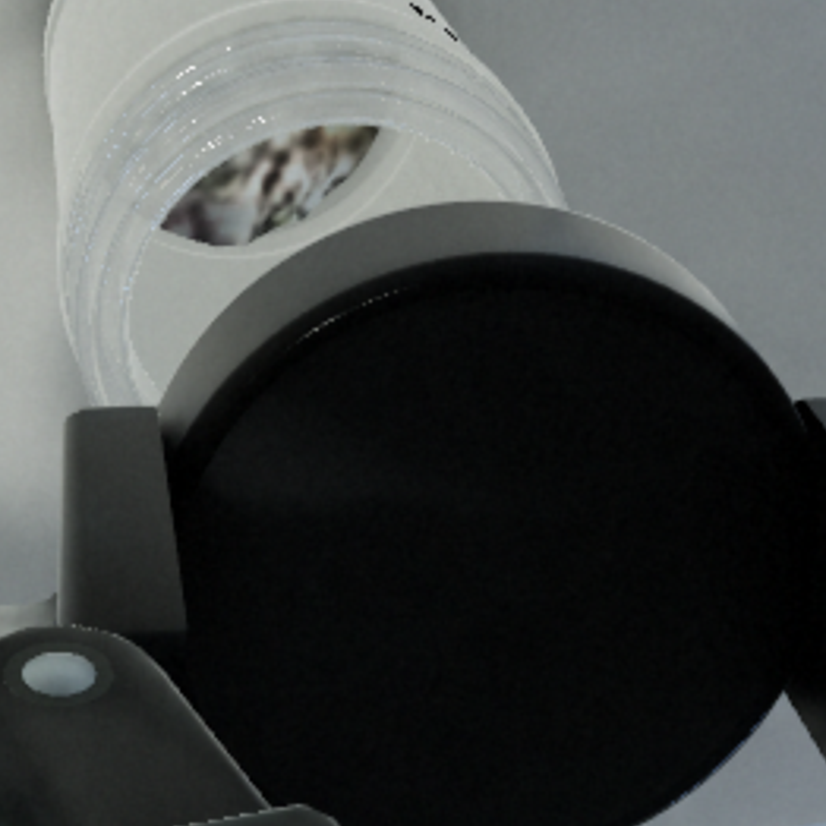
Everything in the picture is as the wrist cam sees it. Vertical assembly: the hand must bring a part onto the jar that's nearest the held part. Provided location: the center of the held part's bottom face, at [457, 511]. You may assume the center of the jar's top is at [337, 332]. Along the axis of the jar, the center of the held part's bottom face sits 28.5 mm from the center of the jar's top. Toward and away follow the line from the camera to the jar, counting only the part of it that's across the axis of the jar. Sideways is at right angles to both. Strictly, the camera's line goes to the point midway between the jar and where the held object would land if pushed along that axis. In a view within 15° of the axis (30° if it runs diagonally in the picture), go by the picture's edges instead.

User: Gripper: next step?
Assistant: Shift the part 3.6 mm left and 5.8 mm toward the camera. Then push it straight on.
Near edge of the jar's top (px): [247, 110]
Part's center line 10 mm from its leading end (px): [480, 568]
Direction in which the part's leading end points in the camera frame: [-0.05, -0.42, 0.91]
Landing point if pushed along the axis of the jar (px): [398, 373]
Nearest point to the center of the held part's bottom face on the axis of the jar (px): [388, 465]
